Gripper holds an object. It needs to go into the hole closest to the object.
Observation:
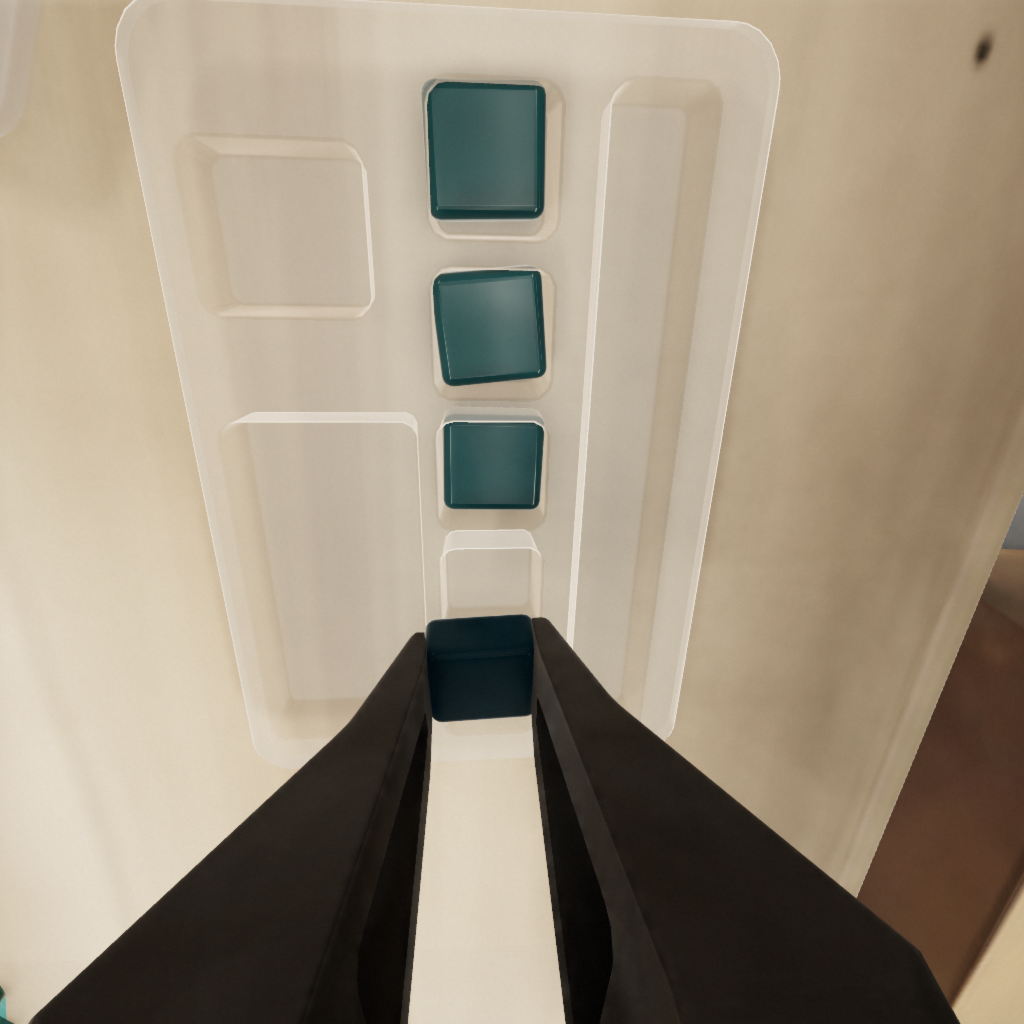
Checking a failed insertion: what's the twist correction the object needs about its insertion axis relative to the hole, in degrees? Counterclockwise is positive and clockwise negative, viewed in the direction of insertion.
-3°
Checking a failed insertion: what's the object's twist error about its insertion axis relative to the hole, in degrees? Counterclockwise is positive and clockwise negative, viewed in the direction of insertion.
3°
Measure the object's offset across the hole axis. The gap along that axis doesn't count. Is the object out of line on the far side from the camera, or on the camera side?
On the far side from the camera, 3 mm.
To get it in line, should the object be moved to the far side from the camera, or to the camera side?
To the camera side, 3 mm.
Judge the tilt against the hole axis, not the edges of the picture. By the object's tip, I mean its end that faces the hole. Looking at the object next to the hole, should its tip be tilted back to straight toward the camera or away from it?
Its tip should be tilted back away from the camera.
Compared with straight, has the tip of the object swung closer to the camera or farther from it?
closer
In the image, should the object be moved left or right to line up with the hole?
Right
